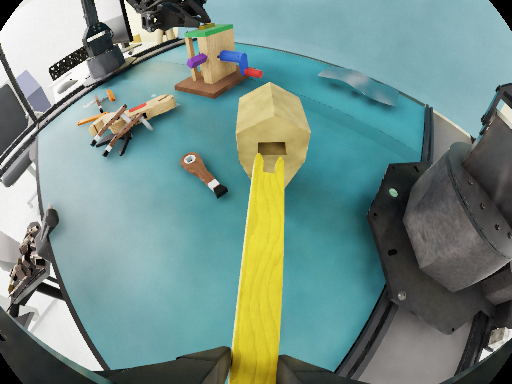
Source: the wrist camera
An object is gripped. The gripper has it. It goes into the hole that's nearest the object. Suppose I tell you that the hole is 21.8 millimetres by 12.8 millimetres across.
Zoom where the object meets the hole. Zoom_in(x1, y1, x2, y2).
zoom_in(170, 100, 370, 300)
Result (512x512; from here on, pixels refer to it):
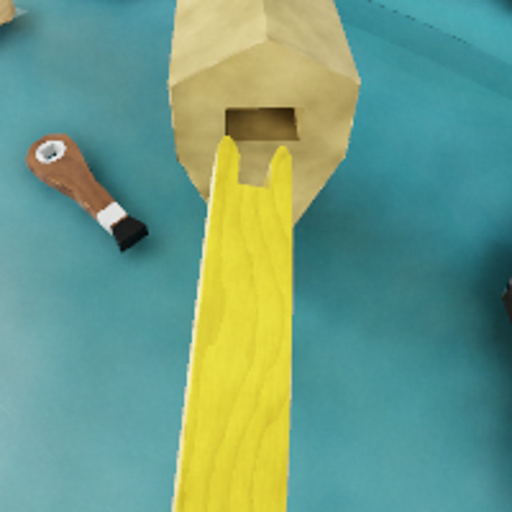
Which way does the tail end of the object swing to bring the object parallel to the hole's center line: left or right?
Right
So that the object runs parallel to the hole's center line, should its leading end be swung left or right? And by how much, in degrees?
Left, 5 degrees
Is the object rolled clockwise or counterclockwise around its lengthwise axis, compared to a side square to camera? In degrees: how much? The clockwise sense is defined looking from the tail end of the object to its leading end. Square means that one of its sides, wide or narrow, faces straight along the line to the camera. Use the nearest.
Clockwise, 9 degrees
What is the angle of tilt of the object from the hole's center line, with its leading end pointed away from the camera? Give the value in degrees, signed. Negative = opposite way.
2
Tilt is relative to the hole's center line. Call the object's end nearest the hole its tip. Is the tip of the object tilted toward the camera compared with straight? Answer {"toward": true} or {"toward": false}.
{"toward": false}
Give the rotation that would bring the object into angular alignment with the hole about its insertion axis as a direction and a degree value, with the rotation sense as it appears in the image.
anticlockwise 10 deg
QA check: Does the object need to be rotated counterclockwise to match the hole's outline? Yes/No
Yes
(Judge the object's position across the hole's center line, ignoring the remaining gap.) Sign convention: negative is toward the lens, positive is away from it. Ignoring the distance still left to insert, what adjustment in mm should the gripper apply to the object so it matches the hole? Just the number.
7.8
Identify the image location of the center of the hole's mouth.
(263, 124)
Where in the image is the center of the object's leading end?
(252, 149)
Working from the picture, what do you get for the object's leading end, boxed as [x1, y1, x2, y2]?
[218, 133, 287, 165]
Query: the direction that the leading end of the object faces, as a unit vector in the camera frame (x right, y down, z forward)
[0.08, -0.80, 0.60]
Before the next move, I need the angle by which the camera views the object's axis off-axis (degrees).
44 degrees
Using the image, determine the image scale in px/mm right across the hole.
3.5
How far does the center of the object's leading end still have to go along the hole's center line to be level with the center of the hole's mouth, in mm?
17.3 mm
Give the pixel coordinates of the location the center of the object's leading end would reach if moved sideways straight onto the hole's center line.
(267, 169)
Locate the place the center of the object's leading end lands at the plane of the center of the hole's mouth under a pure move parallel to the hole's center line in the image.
(249, 104)
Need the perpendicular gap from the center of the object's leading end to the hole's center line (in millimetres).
8.6 mm
